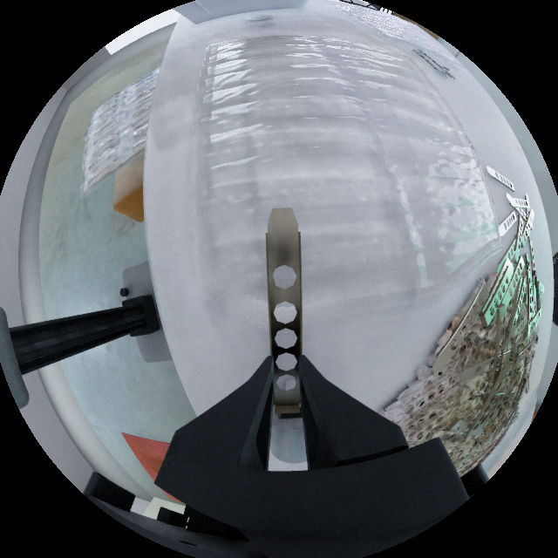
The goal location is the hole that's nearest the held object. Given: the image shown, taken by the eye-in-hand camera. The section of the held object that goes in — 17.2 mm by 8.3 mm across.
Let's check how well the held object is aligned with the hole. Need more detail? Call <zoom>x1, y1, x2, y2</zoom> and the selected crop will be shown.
<zoom>210, 300, 370, 460</zoom>
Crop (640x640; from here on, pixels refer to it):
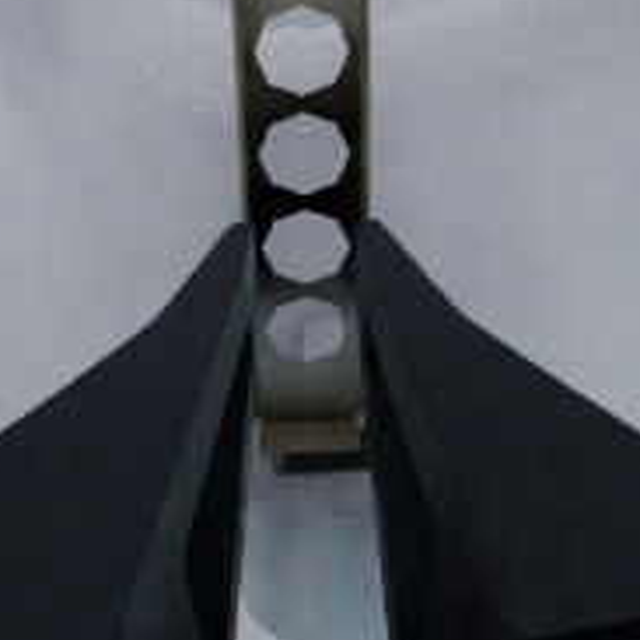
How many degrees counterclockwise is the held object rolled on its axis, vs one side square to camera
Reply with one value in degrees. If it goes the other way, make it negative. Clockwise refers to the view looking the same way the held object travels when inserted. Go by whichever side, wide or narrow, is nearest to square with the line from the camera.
0
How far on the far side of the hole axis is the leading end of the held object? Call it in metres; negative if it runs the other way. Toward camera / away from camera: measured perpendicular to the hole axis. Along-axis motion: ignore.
-0.0031
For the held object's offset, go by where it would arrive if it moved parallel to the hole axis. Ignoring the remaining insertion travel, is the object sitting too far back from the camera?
No.
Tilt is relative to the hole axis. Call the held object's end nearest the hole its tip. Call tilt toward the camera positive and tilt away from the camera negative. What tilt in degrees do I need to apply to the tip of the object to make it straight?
+7°
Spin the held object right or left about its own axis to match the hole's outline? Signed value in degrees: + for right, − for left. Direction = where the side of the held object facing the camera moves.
+2
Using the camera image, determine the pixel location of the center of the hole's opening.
[340, 449]
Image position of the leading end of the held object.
[309, 435]
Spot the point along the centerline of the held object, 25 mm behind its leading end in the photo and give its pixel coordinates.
[307, 316]
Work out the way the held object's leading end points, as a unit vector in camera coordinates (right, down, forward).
[0.03, 0.99, 0.13]
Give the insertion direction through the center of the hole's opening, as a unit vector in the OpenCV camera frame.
[0.04, 1.00, 0.01]
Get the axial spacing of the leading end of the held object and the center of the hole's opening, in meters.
0.0057 m
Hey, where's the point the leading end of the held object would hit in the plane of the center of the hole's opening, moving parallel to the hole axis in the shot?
[310, 461]
